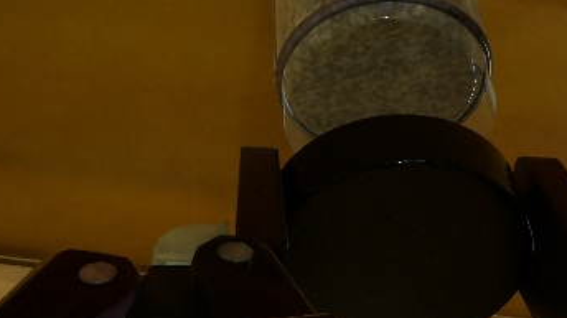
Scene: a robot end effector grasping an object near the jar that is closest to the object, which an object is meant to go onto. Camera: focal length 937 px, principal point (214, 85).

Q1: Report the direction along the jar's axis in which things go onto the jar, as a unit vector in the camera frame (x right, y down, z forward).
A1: [0.03, -0.68, 0.73]

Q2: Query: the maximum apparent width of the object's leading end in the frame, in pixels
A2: 253 px

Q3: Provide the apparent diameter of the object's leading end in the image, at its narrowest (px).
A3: 184 px

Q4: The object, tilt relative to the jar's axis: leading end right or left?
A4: Left

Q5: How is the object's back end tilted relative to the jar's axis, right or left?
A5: Right

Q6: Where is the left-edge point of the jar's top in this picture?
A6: (284, 133)

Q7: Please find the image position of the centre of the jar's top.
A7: (388, 119)

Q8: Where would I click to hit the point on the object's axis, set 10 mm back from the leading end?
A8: (398, 253)

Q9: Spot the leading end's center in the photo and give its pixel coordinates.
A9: (390, 212)

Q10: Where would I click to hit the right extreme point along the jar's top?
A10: (497, 104)

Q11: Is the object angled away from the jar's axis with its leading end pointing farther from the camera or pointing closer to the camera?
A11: Farther

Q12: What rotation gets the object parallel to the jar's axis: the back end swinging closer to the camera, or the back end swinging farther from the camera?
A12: Farther

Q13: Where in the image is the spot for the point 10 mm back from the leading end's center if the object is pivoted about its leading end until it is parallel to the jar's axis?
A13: (396, 258)

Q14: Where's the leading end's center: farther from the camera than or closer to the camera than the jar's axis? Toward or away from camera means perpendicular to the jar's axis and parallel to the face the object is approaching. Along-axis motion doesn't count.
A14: Farther

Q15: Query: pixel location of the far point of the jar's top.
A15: (398, 187)

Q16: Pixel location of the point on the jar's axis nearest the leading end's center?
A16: (401, 198)

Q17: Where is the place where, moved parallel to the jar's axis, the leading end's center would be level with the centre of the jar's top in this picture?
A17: (379, 133)
